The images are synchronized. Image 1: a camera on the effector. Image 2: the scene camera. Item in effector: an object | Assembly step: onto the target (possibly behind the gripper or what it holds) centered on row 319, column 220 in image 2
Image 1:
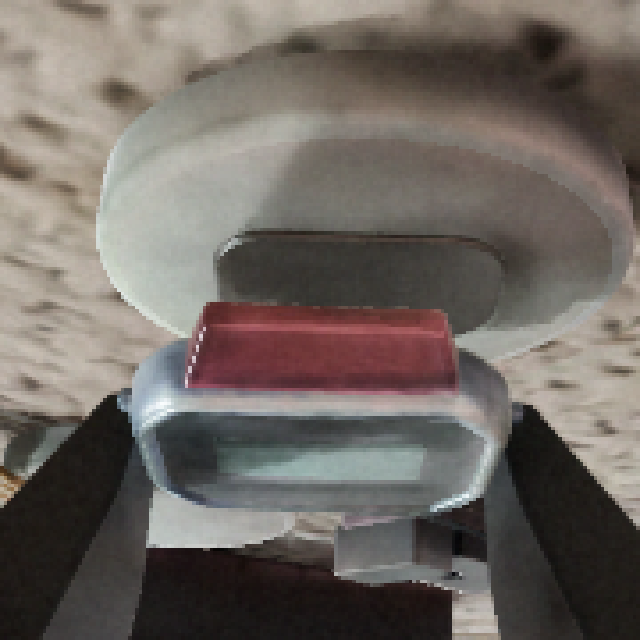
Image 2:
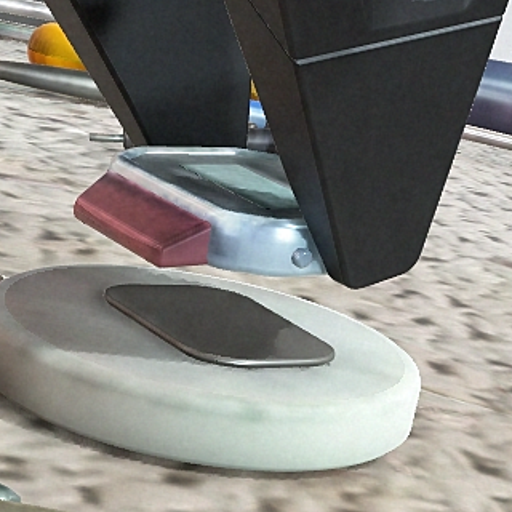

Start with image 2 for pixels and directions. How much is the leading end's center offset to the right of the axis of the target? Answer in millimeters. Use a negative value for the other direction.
2
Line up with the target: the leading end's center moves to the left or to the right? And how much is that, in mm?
Left, 2 mm
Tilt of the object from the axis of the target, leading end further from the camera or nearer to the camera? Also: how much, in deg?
Further, 2°
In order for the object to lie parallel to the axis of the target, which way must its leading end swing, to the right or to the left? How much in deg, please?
Left, 4°
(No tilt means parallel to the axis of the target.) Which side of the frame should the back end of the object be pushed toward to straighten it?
Right
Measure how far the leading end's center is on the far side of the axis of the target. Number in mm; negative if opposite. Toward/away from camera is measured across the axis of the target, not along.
-3
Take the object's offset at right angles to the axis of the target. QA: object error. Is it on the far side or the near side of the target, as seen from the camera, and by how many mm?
Near side, 3 mm
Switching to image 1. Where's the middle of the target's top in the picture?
[358, 294]
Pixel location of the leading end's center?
[321, 399]
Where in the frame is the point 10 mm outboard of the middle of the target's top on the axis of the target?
[357, 382]
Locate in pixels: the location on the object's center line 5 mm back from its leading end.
[319, 445]
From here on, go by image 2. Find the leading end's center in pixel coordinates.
[248, 238]
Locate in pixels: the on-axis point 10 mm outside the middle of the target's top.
[234, 247]
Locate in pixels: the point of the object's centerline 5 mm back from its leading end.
[253, 200]
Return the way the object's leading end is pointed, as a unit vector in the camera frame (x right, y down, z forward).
[-0.19, 0.93, 0.33]
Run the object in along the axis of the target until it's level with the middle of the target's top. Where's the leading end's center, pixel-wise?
[230, 328]
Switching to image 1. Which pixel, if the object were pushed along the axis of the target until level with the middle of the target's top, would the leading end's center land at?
[324, 289]
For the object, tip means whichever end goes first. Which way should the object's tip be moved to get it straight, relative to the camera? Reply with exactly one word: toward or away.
toward
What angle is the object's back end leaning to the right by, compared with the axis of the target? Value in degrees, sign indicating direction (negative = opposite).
0
